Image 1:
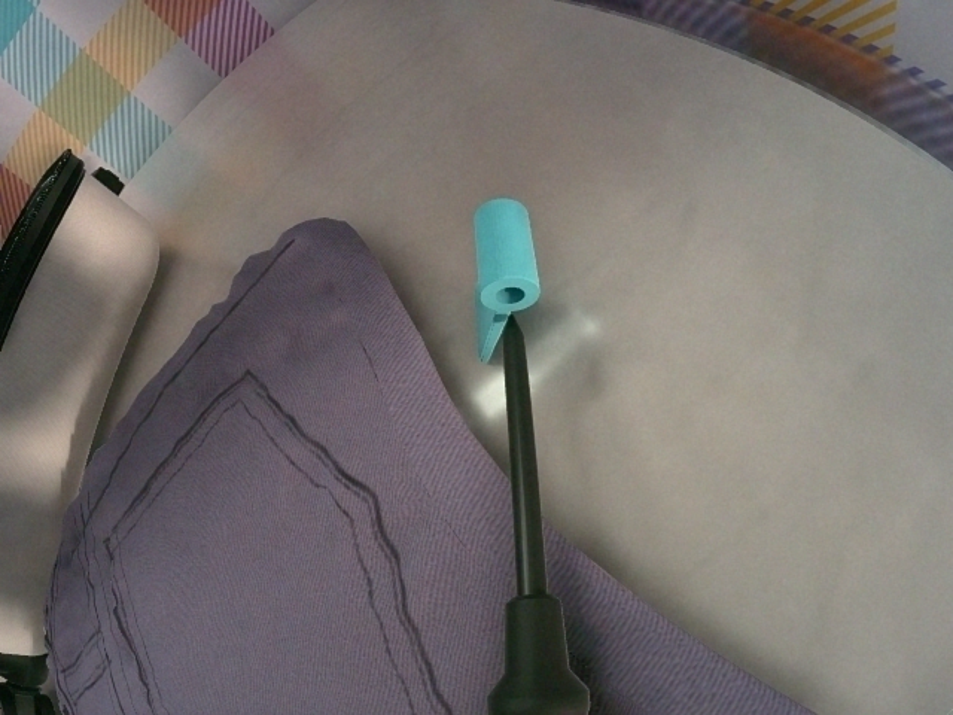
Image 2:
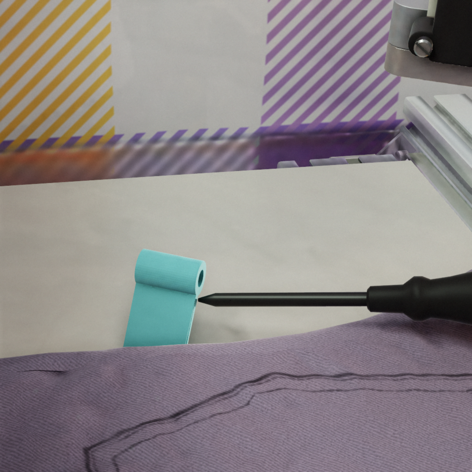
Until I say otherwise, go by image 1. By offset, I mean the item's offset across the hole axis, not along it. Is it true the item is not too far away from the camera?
No
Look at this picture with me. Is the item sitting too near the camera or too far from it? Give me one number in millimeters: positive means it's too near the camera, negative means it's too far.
-8.5 mm
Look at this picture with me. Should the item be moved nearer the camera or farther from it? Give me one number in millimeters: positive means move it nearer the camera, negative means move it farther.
+8.5 mm
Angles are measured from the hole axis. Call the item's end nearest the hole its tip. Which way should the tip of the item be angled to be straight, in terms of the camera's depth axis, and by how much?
Toward the camera, 12°
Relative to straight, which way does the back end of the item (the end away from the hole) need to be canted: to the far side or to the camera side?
Far side
